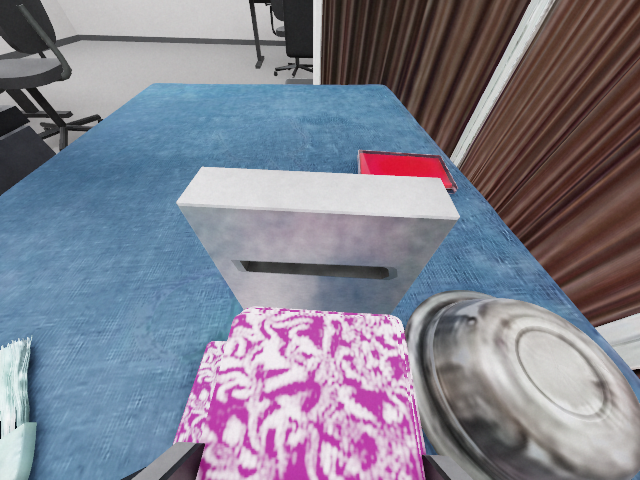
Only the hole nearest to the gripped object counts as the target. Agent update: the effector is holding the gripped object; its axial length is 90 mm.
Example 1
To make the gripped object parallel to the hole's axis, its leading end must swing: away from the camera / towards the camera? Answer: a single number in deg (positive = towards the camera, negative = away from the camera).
-1.8
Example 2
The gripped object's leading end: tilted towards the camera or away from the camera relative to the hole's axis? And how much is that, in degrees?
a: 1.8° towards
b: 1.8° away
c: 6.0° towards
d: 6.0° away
a
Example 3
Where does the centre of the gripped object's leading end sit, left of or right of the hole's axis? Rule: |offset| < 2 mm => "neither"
Right
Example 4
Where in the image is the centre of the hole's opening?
[315, 269]
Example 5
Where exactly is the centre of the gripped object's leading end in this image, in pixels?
[321, 311]
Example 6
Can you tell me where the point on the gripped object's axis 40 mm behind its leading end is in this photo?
[314, 461]
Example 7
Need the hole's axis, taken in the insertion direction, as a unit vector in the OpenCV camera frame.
[0.05, -0.77, 0.64]
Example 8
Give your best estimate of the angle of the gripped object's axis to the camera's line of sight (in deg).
70.3°
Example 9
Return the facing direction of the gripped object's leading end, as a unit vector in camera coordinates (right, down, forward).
[0.05, -0.79, 0.61]
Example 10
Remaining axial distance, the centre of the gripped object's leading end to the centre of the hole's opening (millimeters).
18 mm
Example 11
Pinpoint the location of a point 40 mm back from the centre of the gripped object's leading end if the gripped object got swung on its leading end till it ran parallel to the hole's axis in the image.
[313, 462]
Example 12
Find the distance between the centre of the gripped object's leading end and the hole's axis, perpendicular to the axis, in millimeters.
3 mm
